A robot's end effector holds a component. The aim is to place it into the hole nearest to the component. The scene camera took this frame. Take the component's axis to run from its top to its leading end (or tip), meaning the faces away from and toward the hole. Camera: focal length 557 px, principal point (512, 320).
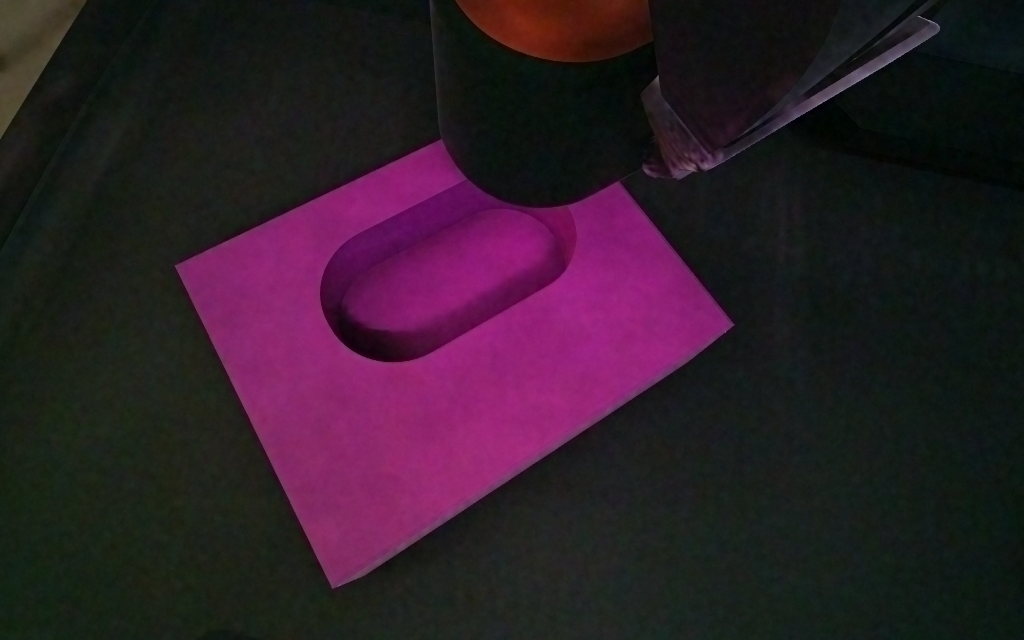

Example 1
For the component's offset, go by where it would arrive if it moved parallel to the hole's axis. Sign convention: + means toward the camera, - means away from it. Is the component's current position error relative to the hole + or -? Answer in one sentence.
The error is -.

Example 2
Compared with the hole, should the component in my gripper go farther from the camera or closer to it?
It should go closer to the camera.

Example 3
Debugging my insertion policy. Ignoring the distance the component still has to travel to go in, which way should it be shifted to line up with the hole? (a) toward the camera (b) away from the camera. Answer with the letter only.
a

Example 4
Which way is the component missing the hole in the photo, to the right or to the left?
It's missing it to the right.

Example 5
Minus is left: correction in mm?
-29.4 mm

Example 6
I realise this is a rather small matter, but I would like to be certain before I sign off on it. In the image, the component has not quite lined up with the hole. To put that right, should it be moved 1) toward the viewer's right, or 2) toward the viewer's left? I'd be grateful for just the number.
2
